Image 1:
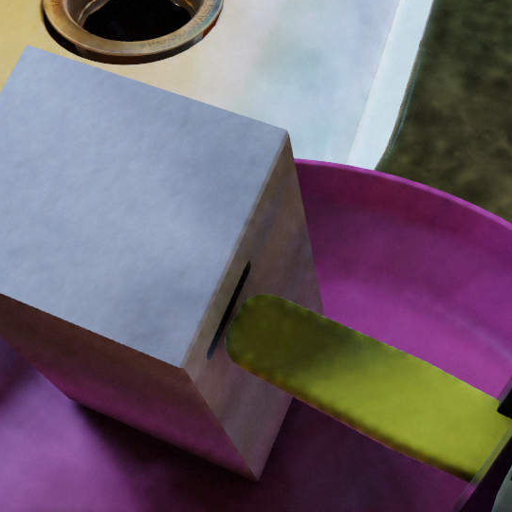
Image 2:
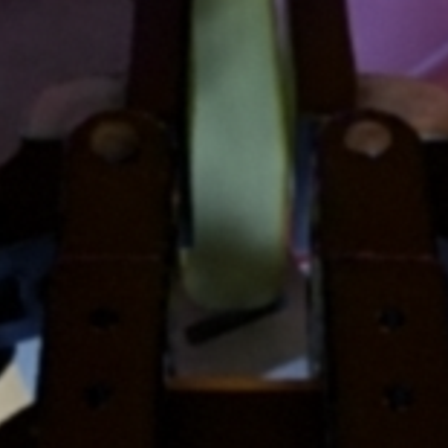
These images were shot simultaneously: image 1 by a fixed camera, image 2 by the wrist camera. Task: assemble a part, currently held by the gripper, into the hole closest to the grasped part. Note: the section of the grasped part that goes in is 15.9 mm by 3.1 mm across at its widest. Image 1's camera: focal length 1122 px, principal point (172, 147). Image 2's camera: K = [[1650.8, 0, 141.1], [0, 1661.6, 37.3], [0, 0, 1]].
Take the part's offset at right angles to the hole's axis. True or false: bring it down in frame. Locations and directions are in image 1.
False
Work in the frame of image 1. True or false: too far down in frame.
True
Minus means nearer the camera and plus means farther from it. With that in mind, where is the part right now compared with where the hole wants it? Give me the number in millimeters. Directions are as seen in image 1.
+1 mm
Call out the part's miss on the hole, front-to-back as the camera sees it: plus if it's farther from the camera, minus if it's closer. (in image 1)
+1 mm
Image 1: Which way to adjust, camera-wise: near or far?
Near.
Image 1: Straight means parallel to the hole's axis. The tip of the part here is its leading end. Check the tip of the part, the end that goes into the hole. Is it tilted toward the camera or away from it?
Toward the camera
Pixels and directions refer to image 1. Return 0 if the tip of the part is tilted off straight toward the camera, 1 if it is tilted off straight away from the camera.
0
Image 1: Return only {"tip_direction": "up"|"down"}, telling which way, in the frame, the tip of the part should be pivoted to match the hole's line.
{"tip_direction": "down"}
